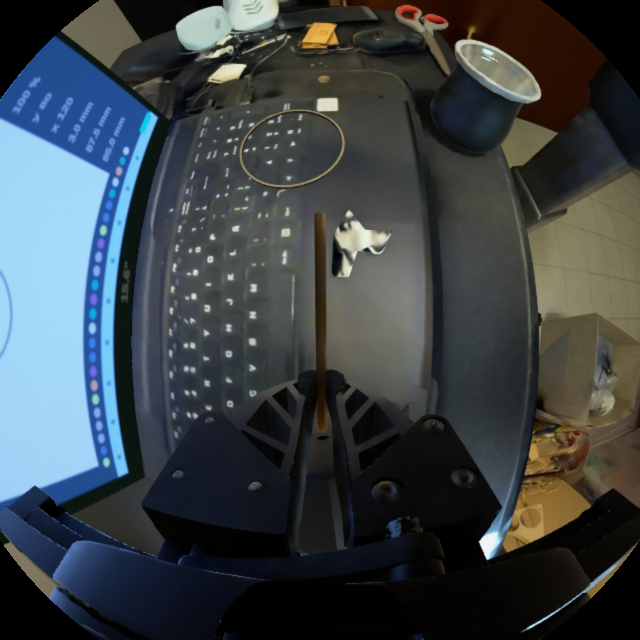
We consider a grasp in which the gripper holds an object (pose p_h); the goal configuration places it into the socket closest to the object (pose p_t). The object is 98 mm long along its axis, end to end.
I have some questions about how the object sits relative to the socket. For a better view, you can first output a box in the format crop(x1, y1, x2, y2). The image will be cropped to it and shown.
crop(260, 360, 360, 460)
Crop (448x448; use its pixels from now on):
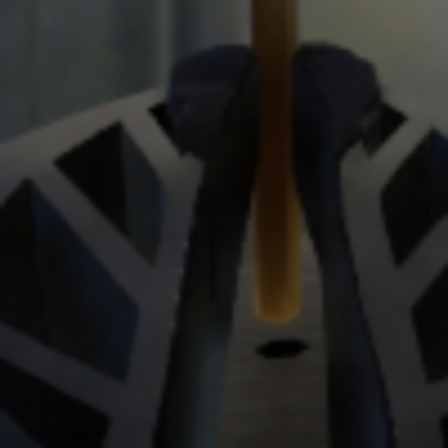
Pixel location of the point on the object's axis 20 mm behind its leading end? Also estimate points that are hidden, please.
[275, 144]
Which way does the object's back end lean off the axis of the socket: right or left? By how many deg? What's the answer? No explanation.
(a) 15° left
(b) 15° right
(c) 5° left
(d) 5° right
d
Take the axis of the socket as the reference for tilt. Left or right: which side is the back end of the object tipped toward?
Right
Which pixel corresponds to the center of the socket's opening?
[282, 348]
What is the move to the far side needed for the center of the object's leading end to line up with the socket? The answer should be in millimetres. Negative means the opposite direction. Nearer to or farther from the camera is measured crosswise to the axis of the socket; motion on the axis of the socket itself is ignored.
-2
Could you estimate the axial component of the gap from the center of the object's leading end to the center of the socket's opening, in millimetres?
3 mm
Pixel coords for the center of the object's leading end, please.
[277, 312]
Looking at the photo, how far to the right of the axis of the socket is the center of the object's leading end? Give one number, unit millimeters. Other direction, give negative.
0
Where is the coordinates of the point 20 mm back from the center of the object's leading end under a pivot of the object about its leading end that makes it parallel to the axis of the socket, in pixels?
[255, 134]
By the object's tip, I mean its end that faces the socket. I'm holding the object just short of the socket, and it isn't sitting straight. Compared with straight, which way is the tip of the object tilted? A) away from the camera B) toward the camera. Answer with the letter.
A
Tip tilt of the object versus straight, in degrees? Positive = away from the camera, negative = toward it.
+11°
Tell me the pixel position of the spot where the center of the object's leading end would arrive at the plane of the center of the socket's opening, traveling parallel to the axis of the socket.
[280, 341]
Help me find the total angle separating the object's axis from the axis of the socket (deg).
12°
